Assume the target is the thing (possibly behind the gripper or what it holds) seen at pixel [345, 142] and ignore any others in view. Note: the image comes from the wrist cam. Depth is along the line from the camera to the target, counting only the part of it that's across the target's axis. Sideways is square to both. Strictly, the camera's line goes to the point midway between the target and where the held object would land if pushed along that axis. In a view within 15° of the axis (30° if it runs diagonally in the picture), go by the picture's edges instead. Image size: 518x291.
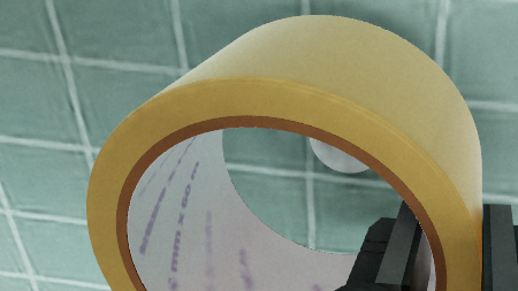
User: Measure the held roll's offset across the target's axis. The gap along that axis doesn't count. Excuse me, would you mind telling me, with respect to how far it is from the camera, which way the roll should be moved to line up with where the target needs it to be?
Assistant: Farther from the camera

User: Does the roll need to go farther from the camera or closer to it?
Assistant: Farther from the camera, by 7.2 mm.

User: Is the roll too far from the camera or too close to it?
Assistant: Too close to the camera, by 7.2 mm.
